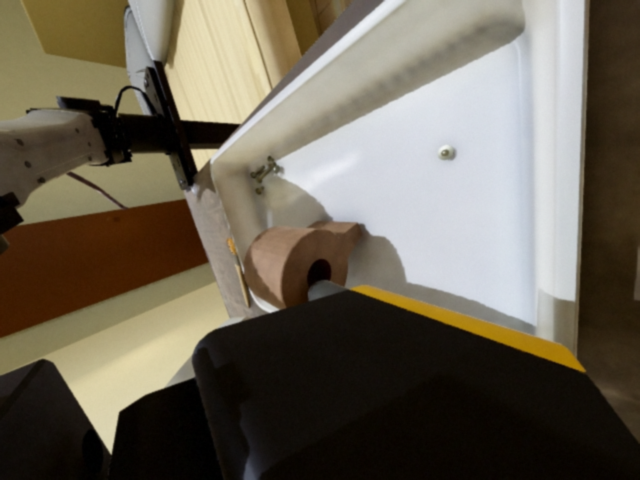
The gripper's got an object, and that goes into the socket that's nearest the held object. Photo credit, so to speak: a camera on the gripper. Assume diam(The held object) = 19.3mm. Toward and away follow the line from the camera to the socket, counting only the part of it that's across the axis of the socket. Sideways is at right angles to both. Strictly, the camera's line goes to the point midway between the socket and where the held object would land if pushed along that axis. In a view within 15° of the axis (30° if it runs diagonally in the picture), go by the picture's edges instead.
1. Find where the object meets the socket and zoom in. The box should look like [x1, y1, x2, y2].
[250, 230, 360, 340]
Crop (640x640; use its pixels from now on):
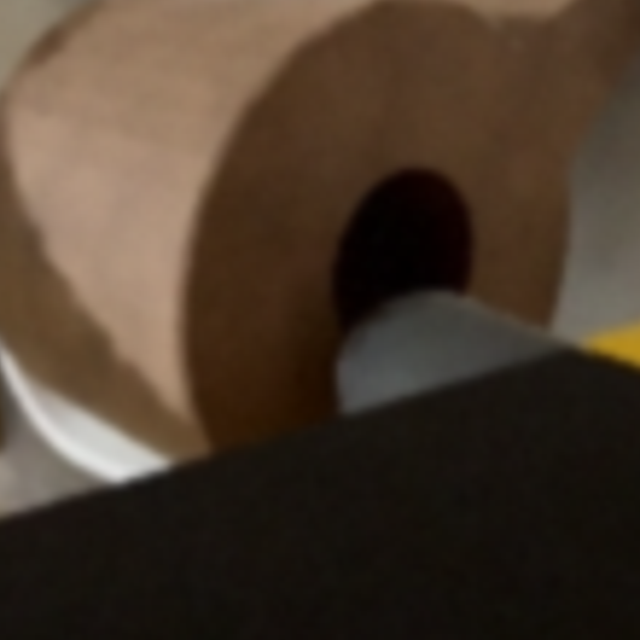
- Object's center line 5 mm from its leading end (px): [414, 375]
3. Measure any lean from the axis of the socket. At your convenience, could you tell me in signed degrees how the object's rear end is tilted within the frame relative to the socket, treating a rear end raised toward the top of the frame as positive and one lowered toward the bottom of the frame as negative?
-7°
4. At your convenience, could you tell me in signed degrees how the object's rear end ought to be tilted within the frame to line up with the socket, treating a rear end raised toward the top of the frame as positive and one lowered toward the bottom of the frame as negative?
+7°
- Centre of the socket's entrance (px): [407, 265]
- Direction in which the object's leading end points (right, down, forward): [-0.52, -0.12, 0.84]
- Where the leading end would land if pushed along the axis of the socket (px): [379, 354]
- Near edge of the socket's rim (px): [340, 239]
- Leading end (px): [388, 357]
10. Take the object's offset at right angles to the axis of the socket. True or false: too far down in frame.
True
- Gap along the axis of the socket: 1.3 mm
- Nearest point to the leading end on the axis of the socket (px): [415, 268]
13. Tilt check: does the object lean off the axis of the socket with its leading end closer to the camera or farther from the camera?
Farther
